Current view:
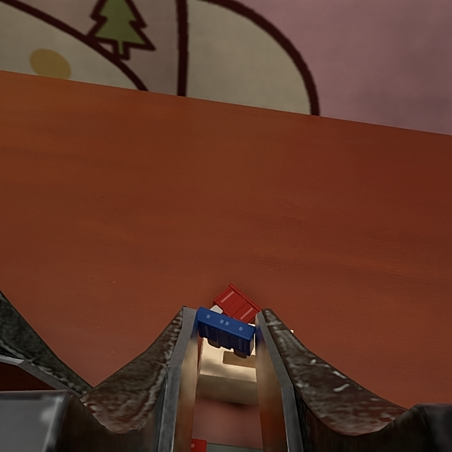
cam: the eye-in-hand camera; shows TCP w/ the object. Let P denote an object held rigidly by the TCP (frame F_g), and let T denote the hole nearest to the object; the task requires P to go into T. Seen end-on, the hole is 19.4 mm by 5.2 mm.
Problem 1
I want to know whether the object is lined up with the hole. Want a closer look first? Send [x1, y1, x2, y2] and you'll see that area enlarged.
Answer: [130, 260, 290, 420]
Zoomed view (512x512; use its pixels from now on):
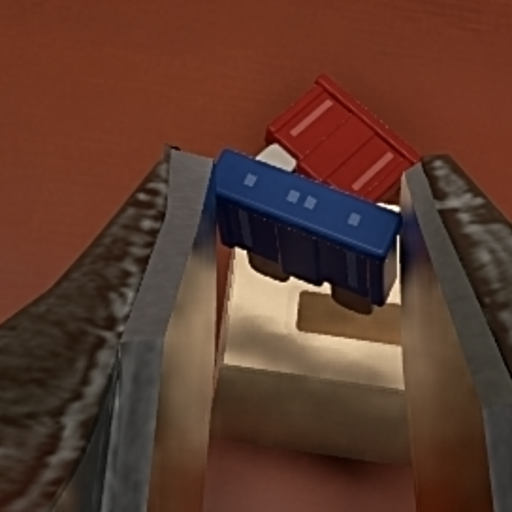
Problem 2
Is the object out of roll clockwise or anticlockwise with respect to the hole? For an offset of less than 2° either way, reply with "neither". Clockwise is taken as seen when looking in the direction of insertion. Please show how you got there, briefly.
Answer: Across its lower end, its midline runs from x=251, y=267 to x=373, y=316
Matched to the hole, that would run from x=245, y=287 to x=378, y=296
So it's rolled about 19° clockwise
Answer: clockwise
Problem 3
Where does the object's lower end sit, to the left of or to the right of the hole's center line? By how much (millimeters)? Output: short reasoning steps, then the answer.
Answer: Lower end at x=311, y=291, hole at x=379, y=321
Gap along the axis ≈ 15.8 mm
Pushed straight in, it lands at x=293, y=353
Its miss has a component of 71.7 px to the left
Scale that way ≈ 8.75 px/mm
Offset = 71.7 / 8.75 = 8.2 mm
Answer: 8.2 mm left
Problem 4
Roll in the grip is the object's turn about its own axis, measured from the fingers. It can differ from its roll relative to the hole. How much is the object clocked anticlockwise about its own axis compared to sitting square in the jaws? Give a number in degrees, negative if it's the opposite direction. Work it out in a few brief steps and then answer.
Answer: Across its lower end, its midline runs from x=251, y=267 to x=373, y=316
Square in the fingers, that would run from x=244, y=293 to x=378, y=289
So it's rolled about 25° clockwise
Answer: -25
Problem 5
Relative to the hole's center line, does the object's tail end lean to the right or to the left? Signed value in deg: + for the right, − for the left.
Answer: -10
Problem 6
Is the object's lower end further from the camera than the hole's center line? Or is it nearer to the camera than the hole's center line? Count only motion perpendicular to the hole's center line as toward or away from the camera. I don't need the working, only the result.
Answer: nearer
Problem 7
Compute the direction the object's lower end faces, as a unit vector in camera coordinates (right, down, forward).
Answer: [0.05, 0.65, 0.76]
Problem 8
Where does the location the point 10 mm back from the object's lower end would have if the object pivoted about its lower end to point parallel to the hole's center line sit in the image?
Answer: x=324, y=247
